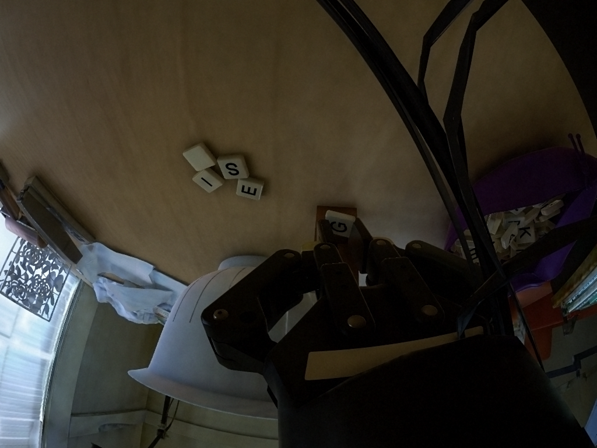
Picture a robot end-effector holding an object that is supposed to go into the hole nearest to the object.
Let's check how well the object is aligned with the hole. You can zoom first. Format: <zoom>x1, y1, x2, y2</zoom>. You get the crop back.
<zoom>280, 190, 380, 290</zoom>
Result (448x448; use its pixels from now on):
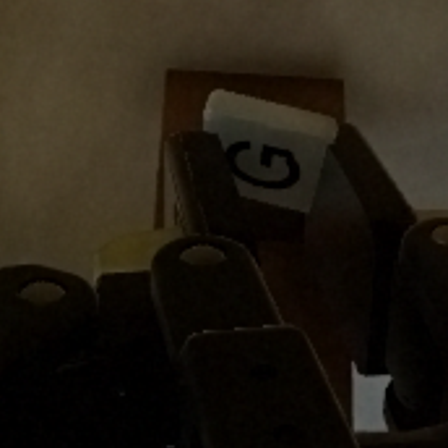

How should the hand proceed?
Turn the object 13.7° anticlockwise, as seen from its tail end. Then guide it straight in.

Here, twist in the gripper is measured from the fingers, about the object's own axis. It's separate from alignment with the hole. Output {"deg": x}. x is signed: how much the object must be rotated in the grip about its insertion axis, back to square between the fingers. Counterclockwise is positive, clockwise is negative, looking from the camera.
{"deg": 23.0}

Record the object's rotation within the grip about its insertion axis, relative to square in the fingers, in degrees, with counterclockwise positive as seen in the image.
-23.0°

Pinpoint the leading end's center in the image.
(261, 191)

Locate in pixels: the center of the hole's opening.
(253, 224)

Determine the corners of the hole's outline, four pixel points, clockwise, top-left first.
(190, 203), (316, 211), (317, 244), (188, 236)

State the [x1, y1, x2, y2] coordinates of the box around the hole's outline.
[188, 203, 317, 244]

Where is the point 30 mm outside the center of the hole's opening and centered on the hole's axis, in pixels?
(270, 107)

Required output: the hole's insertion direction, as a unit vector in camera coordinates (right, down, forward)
[0.04, 0.60, 0.80]

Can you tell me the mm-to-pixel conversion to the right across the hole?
6.2

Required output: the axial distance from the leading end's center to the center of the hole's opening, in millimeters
9.3

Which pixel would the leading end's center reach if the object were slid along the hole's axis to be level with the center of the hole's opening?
(256, 224)

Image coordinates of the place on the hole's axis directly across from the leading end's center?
(258, 191)

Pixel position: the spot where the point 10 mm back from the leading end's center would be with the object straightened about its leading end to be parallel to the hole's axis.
(267, 153)
